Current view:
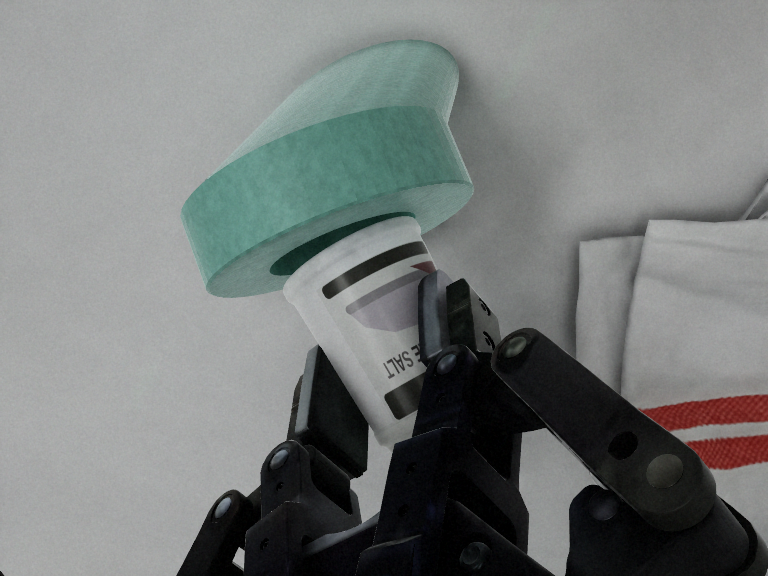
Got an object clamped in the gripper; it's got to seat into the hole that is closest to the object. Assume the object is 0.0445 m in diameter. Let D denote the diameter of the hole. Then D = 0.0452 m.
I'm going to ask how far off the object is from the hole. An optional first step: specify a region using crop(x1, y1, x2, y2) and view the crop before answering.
crop(180, 140, 510, 470)
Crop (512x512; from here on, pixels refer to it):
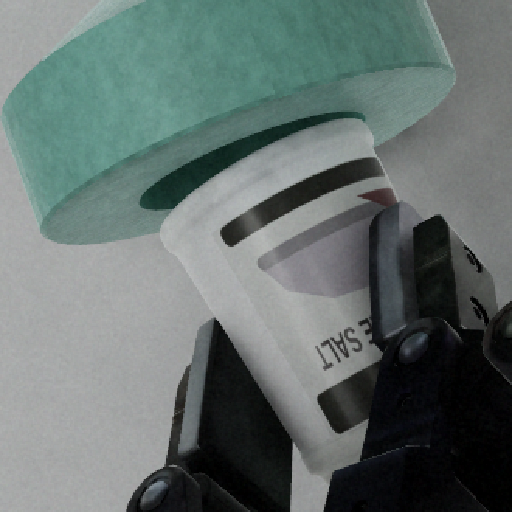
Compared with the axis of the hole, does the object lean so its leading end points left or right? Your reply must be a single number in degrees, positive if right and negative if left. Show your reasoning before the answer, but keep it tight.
Leading end at (261, 176)
30 mm back along its center line: (338, 316)
If it were straight, that would be at (319, 325)
The difference has a component of 20.7 px right
At about 5.42 px/mm, that's 20.7 / 5.42 = 3.8 mm
Its rear end leans asin(3.8 / 30) = 7° that way, so its leading end points left
=> -7
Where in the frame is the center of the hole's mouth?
(253, 163)
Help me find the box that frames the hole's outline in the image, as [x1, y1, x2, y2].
[139, 111, 365, 210]
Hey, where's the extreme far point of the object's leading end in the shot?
(269, 197)
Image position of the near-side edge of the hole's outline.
(243, 137)
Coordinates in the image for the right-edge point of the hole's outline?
(367, 119)
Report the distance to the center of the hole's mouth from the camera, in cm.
21.5 cm
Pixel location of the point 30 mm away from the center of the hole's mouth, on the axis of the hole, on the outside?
(312, 313)
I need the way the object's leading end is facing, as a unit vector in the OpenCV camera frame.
[-0.48, -0.87, 0.14]
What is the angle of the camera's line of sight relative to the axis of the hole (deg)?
78°
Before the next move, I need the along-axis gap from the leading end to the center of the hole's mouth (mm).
2.4 mm
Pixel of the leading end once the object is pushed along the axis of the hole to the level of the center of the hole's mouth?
(257, 165)
